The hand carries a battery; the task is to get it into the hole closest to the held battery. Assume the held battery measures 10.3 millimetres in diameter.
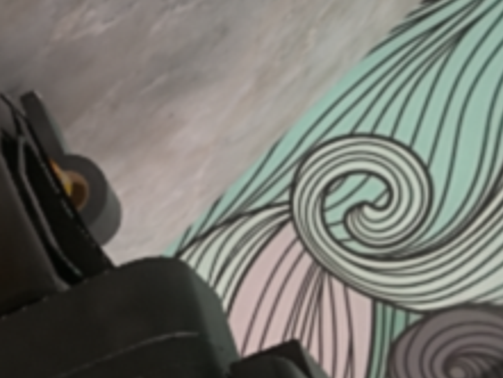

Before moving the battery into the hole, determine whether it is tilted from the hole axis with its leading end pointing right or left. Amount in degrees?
Unclear from this view: probably between 5° right and 53° right. A closer look or another angle would help.
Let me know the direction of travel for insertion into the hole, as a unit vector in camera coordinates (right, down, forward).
[0.18, 0.24, 0.95]
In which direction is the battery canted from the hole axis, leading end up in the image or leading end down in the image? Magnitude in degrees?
Hard to tell from this view: somewhere between 2° up and 47° down. I'd look again from closer, or from another side.
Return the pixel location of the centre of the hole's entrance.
(66, 192)
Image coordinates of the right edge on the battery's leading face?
(72, 189)
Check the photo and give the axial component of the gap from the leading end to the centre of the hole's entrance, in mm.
7.0
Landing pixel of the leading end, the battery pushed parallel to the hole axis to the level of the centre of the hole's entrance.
(61, 197)
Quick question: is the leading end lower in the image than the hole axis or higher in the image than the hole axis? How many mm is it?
1.4 mm lower
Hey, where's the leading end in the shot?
(56, 192)
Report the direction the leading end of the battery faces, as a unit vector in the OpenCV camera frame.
[0.43, 0.46, 0.78]
